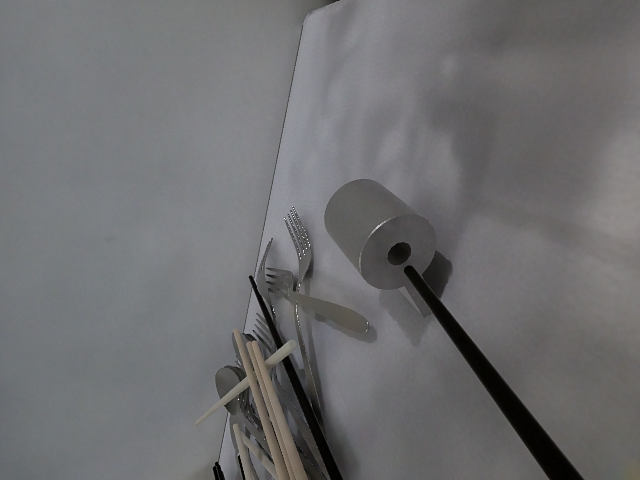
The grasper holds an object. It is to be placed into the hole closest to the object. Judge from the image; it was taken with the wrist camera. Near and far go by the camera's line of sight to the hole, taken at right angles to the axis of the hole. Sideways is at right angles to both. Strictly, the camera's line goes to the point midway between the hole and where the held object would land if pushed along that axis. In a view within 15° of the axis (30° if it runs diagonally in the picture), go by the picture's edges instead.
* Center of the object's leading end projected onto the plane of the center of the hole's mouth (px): (404, 265)
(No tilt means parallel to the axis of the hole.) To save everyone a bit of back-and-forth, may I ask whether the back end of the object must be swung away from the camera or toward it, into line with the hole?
Away
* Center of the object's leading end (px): (408, 269)
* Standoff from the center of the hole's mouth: 2.7 mm
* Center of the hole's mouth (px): (399, 253)
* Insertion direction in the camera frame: [-0.33, -0.45, 0.83]
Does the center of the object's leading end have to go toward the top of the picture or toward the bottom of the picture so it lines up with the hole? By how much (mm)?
Up, 1.9 mm
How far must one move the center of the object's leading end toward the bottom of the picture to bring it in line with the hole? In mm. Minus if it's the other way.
-1.9
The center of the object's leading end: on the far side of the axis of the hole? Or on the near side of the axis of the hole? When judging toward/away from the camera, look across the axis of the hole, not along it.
Far side
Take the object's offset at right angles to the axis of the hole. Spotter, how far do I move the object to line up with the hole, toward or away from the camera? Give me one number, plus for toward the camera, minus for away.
+6.9 mm
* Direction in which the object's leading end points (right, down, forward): [-0.19, -0.43, 0.88]
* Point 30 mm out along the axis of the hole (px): (440, 294)
